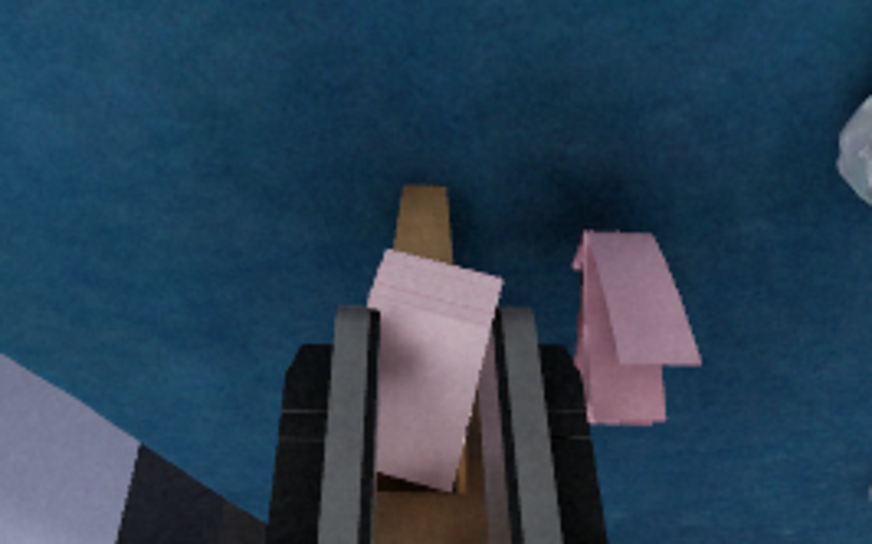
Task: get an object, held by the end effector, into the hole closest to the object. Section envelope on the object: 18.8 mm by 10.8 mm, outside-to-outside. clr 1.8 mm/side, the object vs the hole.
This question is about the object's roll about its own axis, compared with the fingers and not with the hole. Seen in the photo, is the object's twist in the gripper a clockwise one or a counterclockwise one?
It's a clockwise twist.

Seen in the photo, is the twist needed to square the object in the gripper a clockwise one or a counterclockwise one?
It's a counterclockwise twist.

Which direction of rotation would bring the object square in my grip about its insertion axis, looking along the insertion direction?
Counterclockwise

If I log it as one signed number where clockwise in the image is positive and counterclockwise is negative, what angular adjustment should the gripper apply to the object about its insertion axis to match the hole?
-14°

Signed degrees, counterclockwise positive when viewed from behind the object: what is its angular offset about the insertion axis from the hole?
-14
